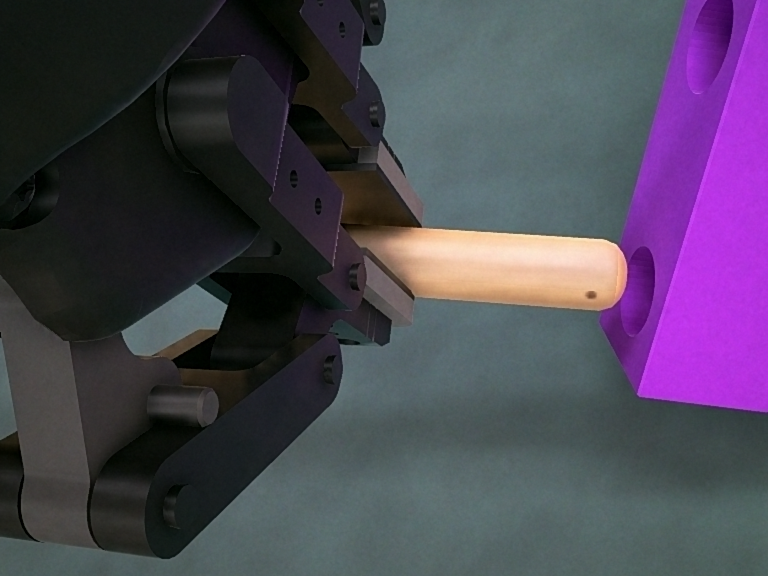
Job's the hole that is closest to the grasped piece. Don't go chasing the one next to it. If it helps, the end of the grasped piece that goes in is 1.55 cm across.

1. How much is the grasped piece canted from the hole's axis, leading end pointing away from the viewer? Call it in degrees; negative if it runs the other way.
-12
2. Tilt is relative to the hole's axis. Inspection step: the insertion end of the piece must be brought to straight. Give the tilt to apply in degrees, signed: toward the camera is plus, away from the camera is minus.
-12°
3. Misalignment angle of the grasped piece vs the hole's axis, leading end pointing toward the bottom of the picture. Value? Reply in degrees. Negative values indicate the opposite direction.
-3
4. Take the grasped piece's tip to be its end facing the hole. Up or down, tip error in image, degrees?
Up 3°
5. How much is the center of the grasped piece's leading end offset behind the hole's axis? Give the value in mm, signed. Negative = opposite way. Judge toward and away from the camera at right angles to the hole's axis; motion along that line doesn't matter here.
-8.4
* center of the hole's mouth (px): [636, 291]
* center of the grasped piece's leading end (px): [625, 276]
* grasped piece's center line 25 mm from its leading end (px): [509, 268]
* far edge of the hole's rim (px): [621, 288]
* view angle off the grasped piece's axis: 83°
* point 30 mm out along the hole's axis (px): [507, 274]
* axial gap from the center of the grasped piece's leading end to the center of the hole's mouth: 6.0 mm
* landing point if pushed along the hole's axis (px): [652, 280]
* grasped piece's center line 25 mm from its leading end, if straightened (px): [512, 261]
